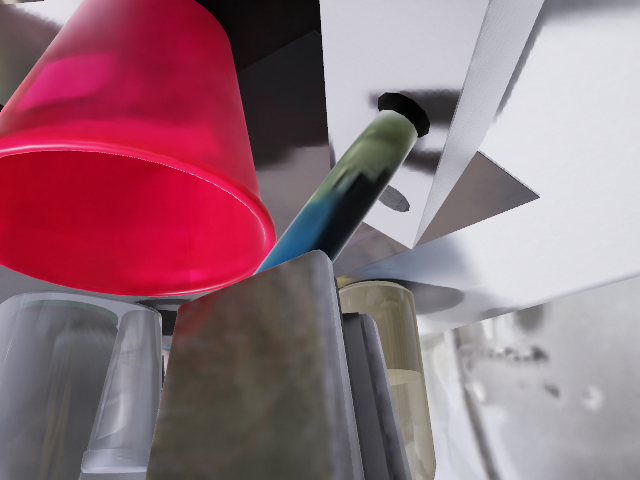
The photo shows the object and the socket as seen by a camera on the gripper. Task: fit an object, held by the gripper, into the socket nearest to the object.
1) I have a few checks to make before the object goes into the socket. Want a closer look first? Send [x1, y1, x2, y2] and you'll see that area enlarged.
[270, 10, 520, 260]
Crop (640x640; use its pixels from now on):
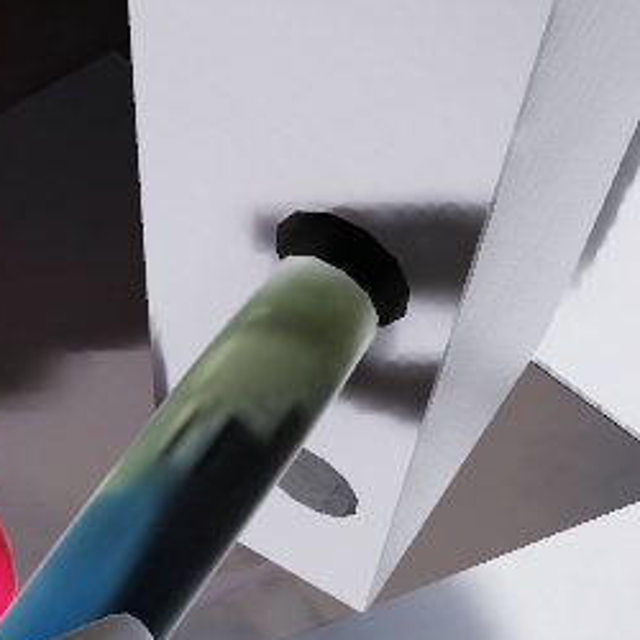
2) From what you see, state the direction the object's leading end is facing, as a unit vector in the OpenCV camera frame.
[0.56, -0.77, 0.31]
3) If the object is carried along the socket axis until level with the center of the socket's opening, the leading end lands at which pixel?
(367, 242)
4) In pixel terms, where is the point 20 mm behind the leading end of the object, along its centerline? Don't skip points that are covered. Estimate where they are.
(186, 488)
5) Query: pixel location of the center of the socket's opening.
(341, 270)
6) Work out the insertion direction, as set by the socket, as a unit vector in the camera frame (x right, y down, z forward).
[0.56, -0.77, 0.30]
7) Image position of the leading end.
(325, 300)
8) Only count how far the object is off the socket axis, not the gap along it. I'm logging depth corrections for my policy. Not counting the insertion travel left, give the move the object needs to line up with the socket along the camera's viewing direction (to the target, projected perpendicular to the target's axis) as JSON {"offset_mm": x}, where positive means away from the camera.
{"offset_mm": 5.2}
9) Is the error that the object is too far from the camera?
No
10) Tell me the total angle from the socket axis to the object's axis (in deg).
1
